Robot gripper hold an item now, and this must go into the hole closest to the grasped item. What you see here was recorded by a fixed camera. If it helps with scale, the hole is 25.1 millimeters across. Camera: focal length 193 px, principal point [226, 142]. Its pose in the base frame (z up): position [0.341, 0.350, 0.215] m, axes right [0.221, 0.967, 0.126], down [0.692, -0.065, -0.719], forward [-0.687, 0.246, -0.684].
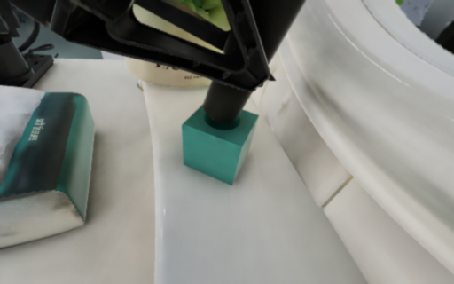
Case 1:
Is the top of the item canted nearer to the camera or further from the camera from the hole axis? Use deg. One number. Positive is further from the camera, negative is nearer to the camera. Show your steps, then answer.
If it were straight, the item would be seen about 56° from end-on
It's seen about 52° from end-on
Its top leans 56 - 52 = 4° nearer to the camera, so its leading end points further from the camera
So: -4
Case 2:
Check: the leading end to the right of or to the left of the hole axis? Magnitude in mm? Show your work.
Leading end at [220, 110], hole at [222, 118]
Gap along the axis ≈ 5.9 mm
Pushed straight in, it lands at [219, 117]
Its miss has a component of 2.9 px to the left
Scale that way ≈ 1.46 px/mm
Offset = 2.9 / 1.46 = 2.0 mm
So: Left, 2.0 mm
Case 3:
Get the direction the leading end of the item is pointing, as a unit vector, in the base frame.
[-0.15, -0.22, -0.96]
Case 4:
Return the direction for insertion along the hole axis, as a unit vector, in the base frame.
[0.00, 0.00, -1.00]
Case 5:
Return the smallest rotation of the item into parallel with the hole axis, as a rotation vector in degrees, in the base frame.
[13, -9, 0]
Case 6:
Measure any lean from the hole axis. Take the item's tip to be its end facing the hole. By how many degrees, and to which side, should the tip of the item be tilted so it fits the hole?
15° to the right
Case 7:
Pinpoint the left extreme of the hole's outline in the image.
[204, 115]
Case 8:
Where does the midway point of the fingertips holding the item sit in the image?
[256, 67]
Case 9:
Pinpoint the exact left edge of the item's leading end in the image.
[202, 104]
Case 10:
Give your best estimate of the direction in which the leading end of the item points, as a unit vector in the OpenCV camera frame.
[-0.37, 0.60, 0.71]
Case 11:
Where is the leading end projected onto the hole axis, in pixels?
[223, 111]
